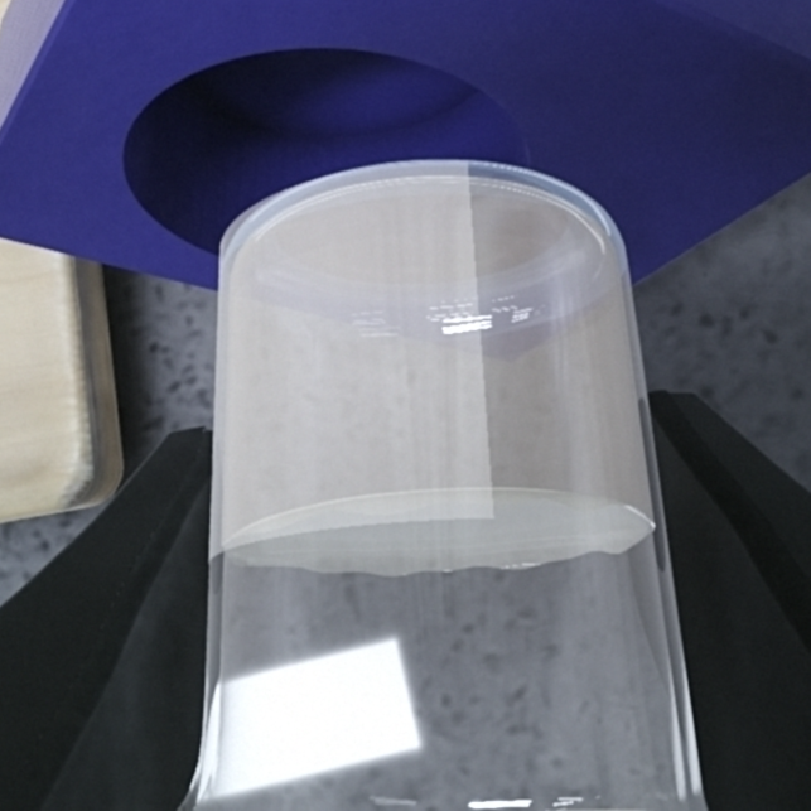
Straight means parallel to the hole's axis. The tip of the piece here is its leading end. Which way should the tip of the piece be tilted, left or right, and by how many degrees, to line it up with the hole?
Right, 2 degrees

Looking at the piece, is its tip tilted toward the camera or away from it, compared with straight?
toward

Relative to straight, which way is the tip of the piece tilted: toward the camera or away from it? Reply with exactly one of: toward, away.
toward

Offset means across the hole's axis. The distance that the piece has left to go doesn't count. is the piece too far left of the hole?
no

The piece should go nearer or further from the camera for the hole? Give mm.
Nearer, 2 mm.

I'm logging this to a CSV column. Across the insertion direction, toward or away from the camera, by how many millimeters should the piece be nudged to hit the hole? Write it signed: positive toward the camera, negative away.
2

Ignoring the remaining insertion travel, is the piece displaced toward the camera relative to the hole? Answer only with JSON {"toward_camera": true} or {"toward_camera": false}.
{"toward_camera": false}
